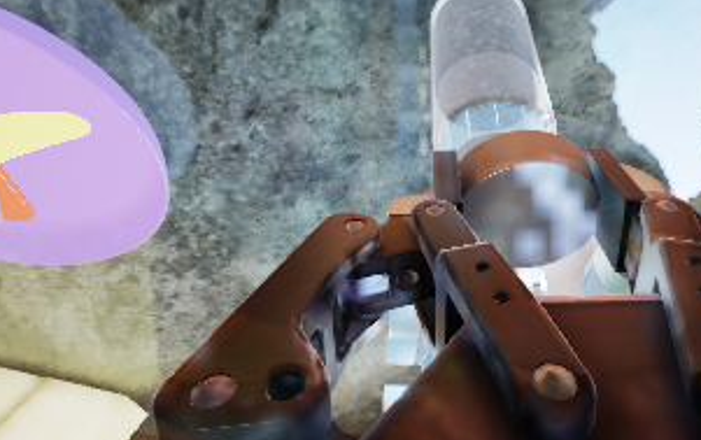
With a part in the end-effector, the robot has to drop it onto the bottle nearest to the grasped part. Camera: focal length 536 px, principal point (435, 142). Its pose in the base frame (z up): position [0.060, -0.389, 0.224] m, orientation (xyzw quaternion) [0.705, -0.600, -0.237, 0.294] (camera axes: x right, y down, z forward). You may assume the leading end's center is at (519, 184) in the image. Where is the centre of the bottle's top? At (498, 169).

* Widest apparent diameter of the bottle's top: 114 px
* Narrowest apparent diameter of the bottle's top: 76 px
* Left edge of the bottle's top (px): (443, 178)
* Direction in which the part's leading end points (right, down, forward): [-0.02, -0.61, 0.79]
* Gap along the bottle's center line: 9.2 mm
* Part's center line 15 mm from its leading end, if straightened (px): (526, 224)
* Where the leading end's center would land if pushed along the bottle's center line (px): (516, 162)

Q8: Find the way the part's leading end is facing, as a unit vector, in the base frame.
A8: [-0.12, -0.02, -0.99]

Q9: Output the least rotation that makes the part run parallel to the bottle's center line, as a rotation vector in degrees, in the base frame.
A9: [1, -7, 0]

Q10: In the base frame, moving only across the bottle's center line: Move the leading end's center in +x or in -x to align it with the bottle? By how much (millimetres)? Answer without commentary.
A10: -x, 3.9 mm

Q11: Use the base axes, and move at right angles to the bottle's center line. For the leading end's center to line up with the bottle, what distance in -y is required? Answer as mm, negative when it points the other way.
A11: -4.7

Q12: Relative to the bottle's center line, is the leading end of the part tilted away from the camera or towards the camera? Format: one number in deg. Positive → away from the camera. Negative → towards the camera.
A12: 7

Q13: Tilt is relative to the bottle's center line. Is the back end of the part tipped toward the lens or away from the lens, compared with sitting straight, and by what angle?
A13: Toward the lens, 7°

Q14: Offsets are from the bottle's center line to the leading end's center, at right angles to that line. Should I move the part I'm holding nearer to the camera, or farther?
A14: I should move it farther.

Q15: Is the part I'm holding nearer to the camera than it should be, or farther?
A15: It's nearer than it should be.

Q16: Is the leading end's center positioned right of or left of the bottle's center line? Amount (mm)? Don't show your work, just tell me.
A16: Right, 5.8 mm

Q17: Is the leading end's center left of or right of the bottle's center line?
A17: Right

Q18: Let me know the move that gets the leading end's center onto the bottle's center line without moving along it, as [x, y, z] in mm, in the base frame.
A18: [-3.9, 4.7, 0.0]

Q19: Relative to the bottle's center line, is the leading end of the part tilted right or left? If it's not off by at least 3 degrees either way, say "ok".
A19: ok
